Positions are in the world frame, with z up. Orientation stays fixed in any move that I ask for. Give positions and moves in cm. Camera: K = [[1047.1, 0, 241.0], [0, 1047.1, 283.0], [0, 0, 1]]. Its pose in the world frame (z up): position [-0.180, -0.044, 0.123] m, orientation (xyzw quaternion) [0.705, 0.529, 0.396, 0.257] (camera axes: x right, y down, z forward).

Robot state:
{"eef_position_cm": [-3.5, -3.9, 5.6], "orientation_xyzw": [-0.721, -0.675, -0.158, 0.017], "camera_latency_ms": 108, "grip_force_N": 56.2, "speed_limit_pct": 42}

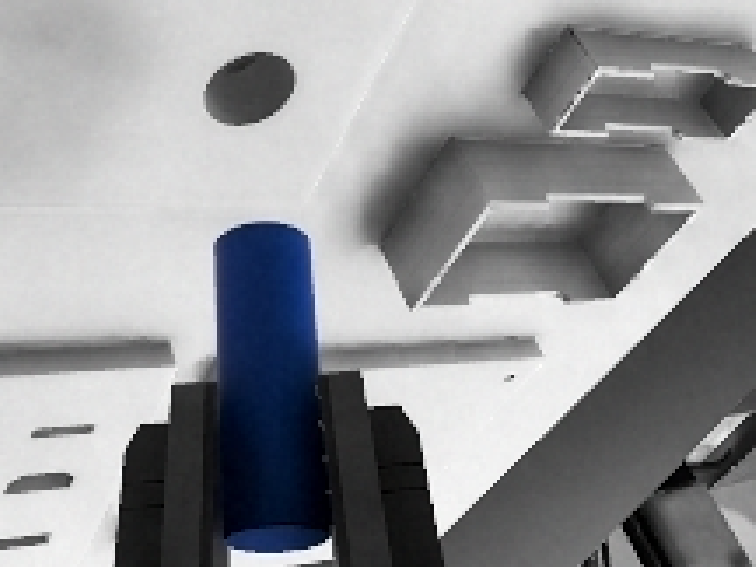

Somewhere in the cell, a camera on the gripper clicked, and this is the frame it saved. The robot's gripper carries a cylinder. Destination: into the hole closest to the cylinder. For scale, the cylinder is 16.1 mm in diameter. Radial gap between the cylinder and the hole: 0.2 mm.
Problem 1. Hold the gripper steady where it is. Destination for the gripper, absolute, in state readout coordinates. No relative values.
[-3.5, -3.9, 5.6]
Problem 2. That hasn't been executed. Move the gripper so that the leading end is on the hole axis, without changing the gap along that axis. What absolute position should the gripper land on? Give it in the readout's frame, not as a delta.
[-4.1, -3.2, 5.6]
